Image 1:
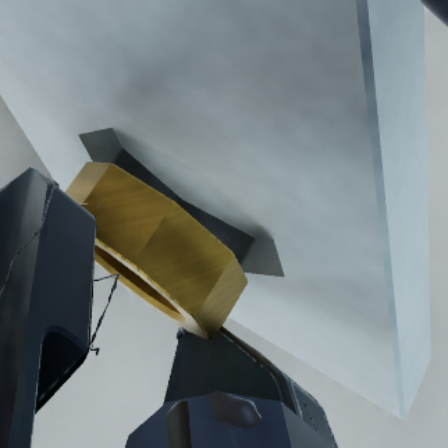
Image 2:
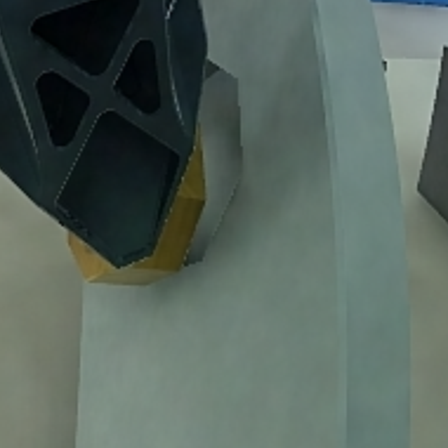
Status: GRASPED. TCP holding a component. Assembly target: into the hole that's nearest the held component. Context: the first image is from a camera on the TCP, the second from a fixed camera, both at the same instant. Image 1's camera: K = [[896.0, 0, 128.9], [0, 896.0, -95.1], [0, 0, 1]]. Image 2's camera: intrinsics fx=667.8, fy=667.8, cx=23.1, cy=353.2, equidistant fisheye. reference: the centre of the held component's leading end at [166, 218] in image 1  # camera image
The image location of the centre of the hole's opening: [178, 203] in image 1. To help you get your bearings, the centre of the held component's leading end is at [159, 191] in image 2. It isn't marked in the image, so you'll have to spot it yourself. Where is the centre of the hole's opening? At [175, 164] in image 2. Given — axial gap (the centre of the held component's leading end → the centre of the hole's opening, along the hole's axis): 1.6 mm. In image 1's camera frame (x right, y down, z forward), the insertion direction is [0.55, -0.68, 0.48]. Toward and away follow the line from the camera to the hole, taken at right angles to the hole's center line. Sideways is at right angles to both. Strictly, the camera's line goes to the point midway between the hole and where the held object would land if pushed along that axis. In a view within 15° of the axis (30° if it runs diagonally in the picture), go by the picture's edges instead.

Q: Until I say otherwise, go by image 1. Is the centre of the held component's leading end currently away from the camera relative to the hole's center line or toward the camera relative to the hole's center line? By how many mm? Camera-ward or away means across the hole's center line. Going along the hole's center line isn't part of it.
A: Away, 5 mm

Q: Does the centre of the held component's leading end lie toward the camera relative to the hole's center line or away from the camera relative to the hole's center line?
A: Away

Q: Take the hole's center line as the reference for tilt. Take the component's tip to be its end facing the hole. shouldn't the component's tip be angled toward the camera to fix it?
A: no

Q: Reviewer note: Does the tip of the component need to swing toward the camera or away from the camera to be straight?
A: The tip needs to swing 5° away from the camera.

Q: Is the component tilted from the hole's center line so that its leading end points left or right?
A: Right

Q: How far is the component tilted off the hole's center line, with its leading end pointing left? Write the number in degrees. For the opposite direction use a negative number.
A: -2
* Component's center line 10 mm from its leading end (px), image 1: [127, 277]
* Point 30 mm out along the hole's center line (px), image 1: [57, 399]
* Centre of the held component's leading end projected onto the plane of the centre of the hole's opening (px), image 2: [168, 193]
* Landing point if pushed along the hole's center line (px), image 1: [172, 209]
